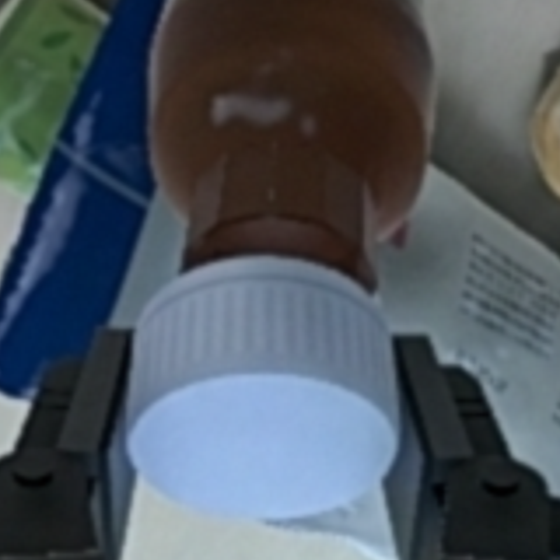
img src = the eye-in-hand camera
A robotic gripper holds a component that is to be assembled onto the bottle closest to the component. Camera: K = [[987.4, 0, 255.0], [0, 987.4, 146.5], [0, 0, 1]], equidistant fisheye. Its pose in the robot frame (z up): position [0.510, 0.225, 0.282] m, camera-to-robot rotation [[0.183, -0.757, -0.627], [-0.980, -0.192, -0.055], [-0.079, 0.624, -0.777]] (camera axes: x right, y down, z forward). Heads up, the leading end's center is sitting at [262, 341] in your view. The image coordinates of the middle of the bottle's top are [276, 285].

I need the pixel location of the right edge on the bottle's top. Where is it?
[376, 293]
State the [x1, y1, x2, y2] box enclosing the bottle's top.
[178, 211, 377, 348]
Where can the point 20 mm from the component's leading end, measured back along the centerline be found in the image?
[262, 450]
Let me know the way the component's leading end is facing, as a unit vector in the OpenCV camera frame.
[0.00, -0.62, 0.78]
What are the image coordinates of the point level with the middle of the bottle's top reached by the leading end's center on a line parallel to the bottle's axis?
[269, 271]
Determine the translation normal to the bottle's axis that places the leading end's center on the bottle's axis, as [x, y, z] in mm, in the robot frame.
[-2.9, -1.9, 0.0]
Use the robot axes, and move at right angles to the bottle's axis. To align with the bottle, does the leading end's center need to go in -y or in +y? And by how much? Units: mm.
-y, 1.9 mm
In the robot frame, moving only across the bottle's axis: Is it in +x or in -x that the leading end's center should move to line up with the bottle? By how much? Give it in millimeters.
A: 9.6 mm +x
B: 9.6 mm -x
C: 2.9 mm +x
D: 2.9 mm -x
D
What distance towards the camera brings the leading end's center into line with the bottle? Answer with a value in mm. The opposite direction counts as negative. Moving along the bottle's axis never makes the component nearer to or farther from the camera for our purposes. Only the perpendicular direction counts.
-3.1
